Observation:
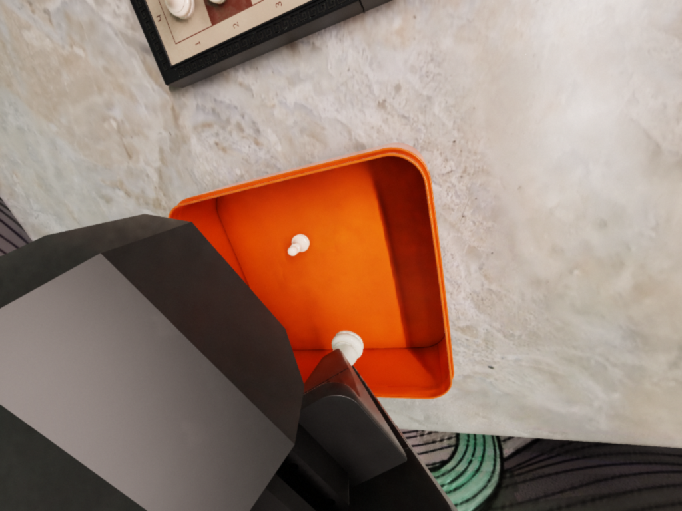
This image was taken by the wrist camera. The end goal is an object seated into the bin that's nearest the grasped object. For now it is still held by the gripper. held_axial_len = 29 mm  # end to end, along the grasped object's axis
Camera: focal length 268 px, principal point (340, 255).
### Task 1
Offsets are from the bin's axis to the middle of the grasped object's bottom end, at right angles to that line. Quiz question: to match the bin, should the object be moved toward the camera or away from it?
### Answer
Away from it
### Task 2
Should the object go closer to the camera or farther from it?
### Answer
Farther
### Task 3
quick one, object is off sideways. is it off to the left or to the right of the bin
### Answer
to the right
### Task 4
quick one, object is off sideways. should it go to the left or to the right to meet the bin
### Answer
to the left
